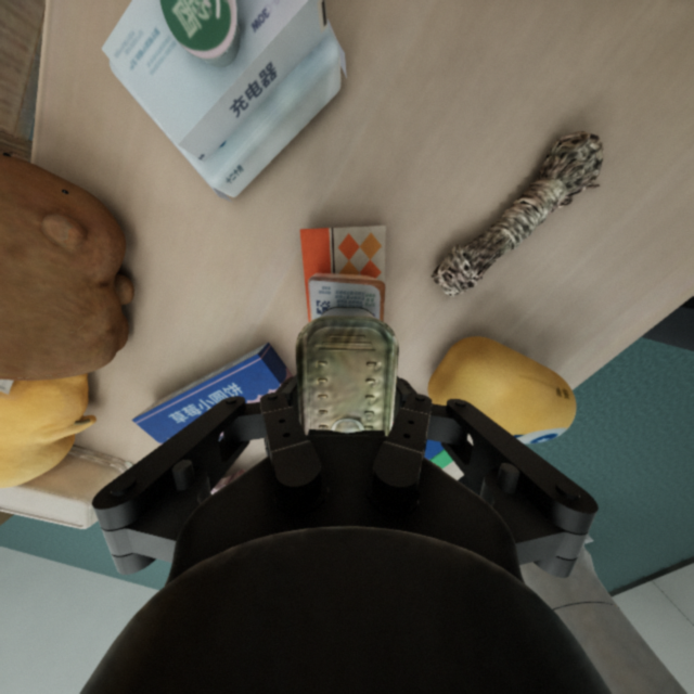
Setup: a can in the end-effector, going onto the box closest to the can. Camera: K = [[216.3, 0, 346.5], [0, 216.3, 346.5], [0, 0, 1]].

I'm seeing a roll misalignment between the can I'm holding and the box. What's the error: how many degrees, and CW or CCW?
2.9° CW

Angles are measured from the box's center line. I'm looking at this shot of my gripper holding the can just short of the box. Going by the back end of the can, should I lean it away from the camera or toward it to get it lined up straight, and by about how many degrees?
Away from the camera, 6.9°
